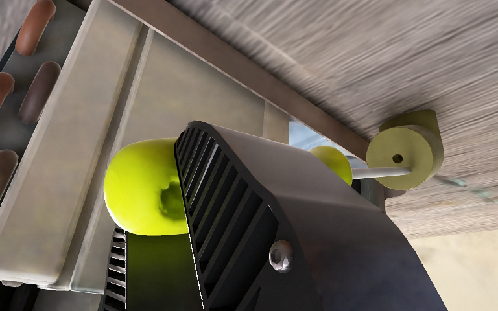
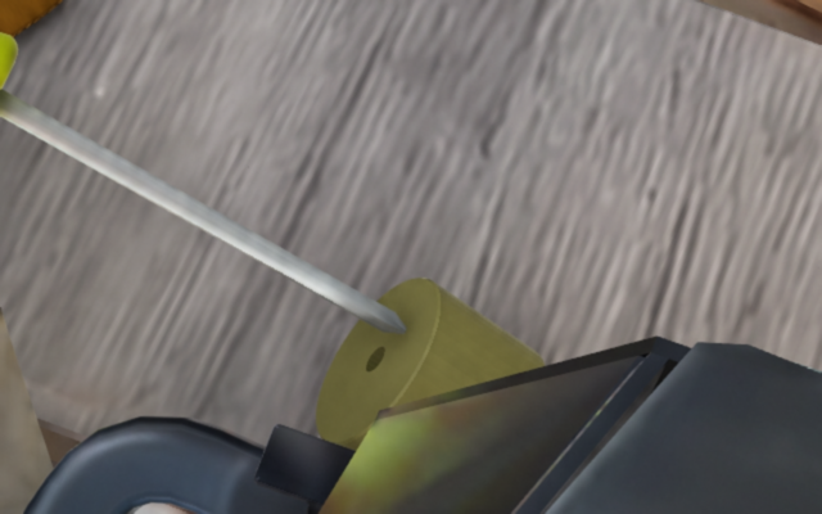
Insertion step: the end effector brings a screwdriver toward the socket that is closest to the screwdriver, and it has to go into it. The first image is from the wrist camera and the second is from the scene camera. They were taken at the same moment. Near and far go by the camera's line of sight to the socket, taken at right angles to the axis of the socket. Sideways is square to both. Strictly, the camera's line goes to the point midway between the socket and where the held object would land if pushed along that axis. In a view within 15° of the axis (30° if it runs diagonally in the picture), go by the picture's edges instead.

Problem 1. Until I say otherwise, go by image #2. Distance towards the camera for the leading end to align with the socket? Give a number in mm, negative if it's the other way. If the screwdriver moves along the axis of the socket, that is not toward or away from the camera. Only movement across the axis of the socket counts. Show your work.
Image #2: leading end at (405, 331), socket at (375, 359)
Image #1: leading end at (410, 170), socket at (397, 158)
Let g be the gap along the axis, d the offset away from image #2's camera, and s the offset downward in image #2
s ≈ -8.4 mm
In image #2 it looks -2.0 mm out along the axis: 0.92 g + 0.4 d = -2.0
In image #1 it looks 9.5 mm across the axis (down is positive): -0.9 d - 0.43 s = 9.5
Solving: g = 0.7 mm, d = -6.5 mm
So: -6.5
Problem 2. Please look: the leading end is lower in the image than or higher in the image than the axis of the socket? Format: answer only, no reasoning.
higher
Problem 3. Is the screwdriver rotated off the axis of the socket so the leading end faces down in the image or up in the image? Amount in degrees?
up, 4°
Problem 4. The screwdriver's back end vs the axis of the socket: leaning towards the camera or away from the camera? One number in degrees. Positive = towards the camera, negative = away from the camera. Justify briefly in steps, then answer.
If it were straight, the screwdriver would be seen about 66° from end-on
It's seen about 73° from end-on
Its back end leans 73 - 66 = 7° away from the camera, so its leading end points towards the camera
So: -7
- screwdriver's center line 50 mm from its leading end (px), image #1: (376, 172)
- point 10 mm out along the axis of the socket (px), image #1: (392, 160)
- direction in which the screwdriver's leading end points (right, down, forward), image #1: [0.71, 0.01, 0.71]
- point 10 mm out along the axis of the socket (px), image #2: (339, 335)
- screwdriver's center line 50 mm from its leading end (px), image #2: (201, 215)
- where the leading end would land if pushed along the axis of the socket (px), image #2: (407, 333)
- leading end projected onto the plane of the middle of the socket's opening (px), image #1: (411, 170)
